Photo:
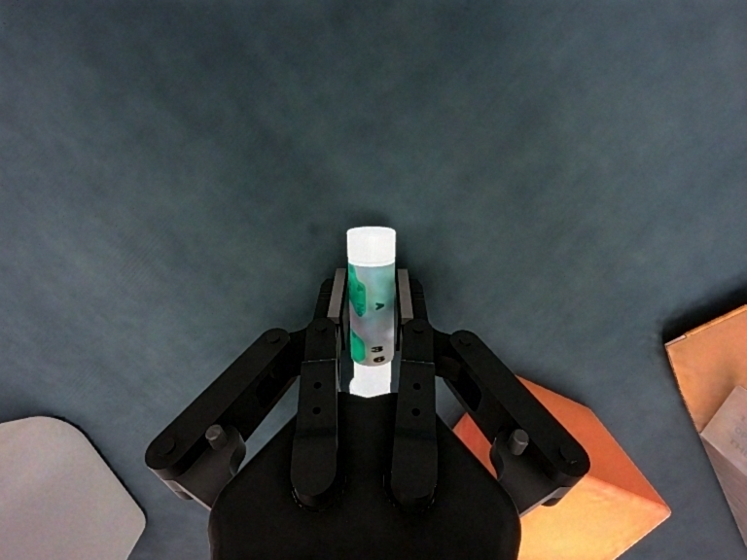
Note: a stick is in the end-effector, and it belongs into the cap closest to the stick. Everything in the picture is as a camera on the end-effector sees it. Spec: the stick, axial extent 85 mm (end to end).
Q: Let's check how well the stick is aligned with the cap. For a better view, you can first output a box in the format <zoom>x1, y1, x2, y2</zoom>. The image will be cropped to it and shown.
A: <zoom>250, 230, 470, 450</zoom>
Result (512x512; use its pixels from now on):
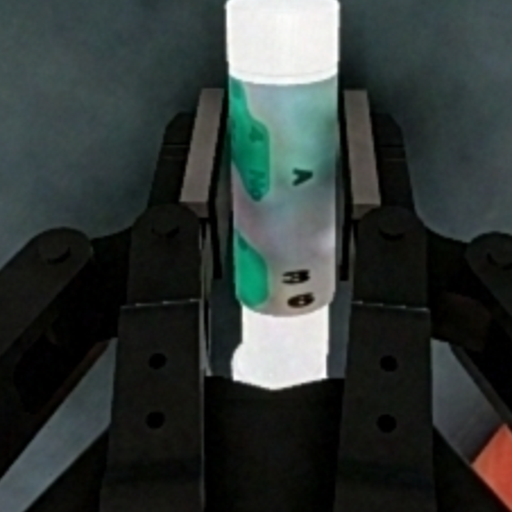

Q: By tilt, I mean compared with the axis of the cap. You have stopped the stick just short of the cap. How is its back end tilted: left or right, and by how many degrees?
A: Right, 2°

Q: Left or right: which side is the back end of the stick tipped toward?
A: Right

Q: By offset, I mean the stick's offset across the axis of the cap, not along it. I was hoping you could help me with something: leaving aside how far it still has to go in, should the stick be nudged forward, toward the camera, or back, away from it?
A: back

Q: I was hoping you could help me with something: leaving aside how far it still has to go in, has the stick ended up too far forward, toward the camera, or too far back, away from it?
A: forward

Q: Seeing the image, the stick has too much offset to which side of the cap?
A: The right

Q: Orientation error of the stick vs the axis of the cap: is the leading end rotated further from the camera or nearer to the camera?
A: Nearer

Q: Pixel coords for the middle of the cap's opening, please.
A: [279, 359]

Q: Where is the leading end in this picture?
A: [285, 350]

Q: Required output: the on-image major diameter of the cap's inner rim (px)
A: 82

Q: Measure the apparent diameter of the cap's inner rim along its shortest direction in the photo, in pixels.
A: 54

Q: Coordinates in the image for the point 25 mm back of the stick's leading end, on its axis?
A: [284, 258]

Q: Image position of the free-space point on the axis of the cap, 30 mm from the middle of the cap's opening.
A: [274, 256]

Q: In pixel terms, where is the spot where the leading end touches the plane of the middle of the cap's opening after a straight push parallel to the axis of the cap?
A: [286, 372]

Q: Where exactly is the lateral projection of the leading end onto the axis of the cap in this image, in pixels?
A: [278, 338]
